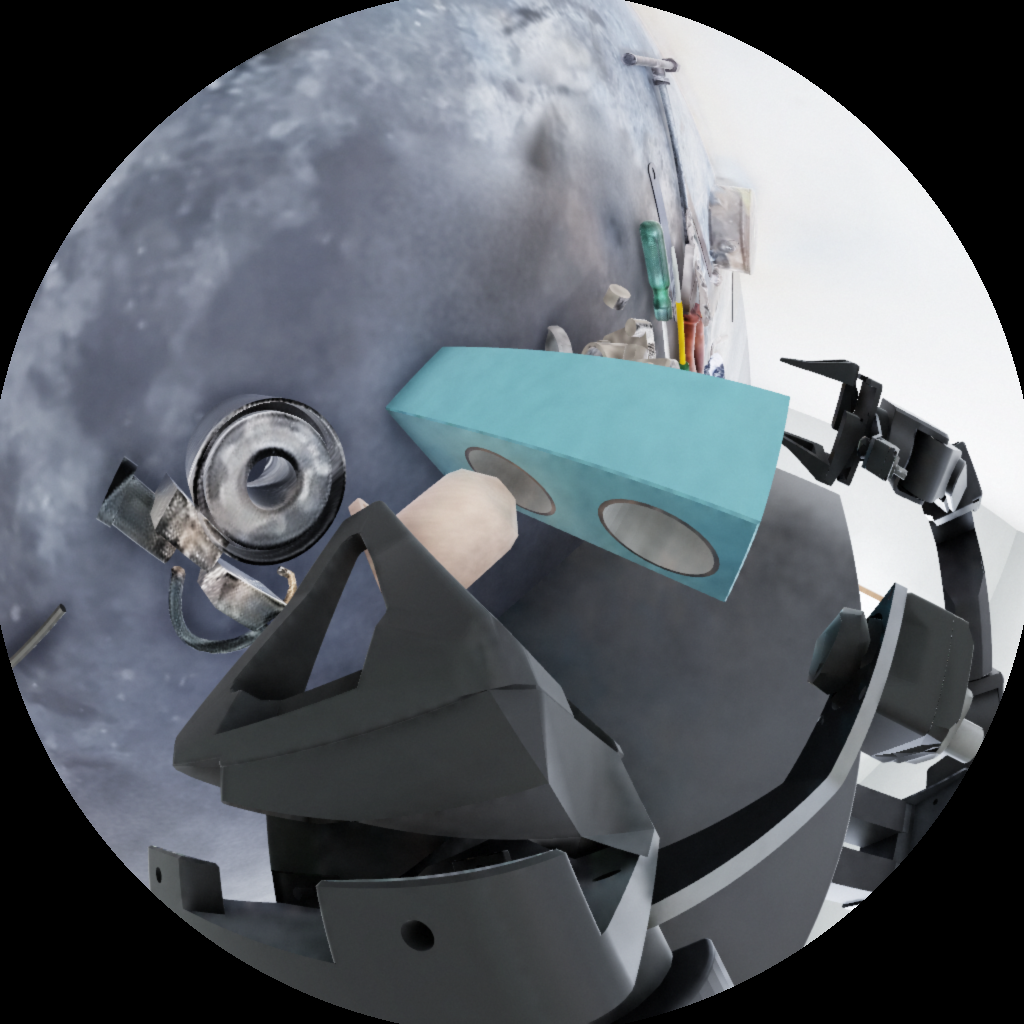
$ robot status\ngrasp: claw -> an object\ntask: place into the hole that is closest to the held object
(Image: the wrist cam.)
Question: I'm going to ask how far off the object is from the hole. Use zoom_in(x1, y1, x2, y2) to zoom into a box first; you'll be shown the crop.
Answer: zoom_in(450, 420, 660, 630)
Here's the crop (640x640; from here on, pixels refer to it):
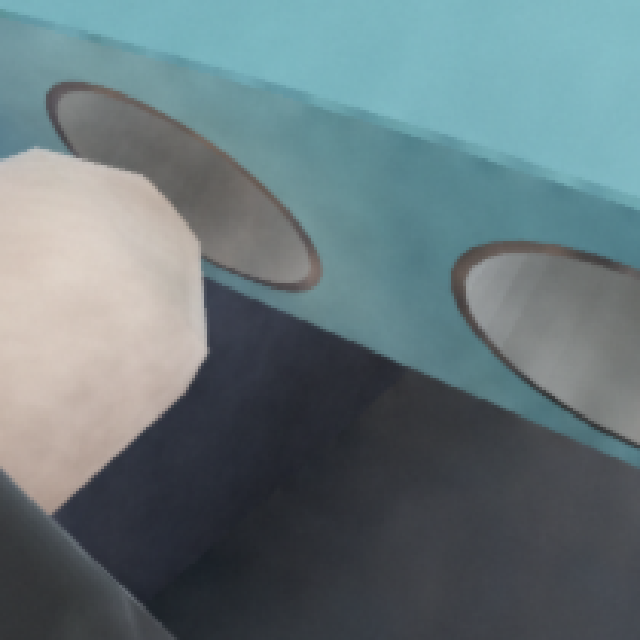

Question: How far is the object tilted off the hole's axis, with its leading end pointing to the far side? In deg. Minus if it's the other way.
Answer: -12

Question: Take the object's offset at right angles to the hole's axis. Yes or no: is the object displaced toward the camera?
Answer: Yes

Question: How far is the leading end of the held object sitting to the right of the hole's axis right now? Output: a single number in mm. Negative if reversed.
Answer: 0.2

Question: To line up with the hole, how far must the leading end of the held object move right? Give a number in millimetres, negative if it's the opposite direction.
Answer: -0.2

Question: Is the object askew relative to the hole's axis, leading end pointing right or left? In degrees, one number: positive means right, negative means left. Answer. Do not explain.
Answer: 14

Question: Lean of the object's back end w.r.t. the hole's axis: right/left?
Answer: left
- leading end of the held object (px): (170, 209)
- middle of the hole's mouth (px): (179, 192)
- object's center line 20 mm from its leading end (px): (21, 335)
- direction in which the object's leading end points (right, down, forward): [0.76, -0.65, 0.05]
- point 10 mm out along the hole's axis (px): (128, 265)
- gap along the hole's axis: 4.2 mm
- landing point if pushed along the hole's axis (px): (192, 177)
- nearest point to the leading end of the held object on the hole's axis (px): (158, 222)
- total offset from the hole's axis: 6.6 mm
